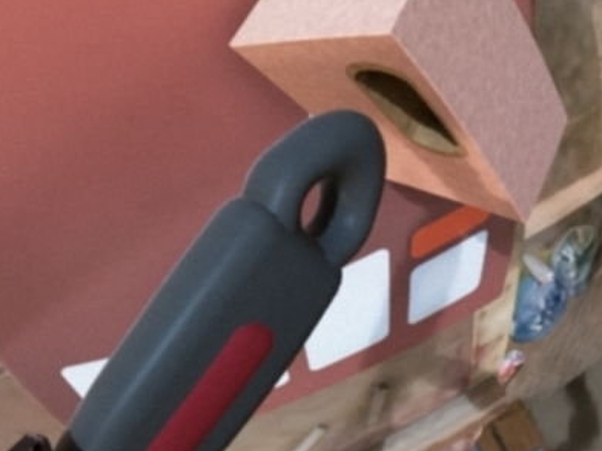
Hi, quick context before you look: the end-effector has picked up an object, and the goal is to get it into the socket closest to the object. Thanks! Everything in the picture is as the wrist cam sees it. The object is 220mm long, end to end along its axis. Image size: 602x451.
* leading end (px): [365, 117]
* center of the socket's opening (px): [409, 113]
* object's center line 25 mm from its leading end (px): [298, 225]
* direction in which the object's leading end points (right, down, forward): [0.56, -0.82, 0.10]
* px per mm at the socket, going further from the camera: 1.9
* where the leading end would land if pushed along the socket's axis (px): [379, 94]
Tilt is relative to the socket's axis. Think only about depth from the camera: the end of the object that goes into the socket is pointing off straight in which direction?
Away from the camera
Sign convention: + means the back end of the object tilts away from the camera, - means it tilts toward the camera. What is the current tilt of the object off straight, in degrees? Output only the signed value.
-5
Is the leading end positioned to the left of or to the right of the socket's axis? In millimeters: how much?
7.2 mm left
